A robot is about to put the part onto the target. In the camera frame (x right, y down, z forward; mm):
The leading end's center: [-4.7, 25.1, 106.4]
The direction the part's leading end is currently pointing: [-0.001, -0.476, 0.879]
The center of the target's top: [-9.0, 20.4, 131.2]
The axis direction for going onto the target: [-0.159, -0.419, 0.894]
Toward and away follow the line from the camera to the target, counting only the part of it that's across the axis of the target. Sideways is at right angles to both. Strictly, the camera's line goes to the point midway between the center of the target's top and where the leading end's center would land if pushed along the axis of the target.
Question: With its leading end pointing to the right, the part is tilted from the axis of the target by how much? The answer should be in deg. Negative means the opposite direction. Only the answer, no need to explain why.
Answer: 9
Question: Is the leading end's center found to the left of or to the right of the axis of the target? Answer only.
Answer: right
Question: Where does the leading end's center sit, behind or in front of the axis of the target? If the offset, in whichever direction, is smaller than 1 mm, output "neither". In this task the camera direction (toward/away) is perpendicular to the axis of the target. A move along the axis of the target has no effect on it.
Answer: in front
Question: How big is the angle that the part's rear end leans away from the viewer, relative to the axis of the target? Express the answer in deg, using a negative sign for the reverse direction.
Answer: 2
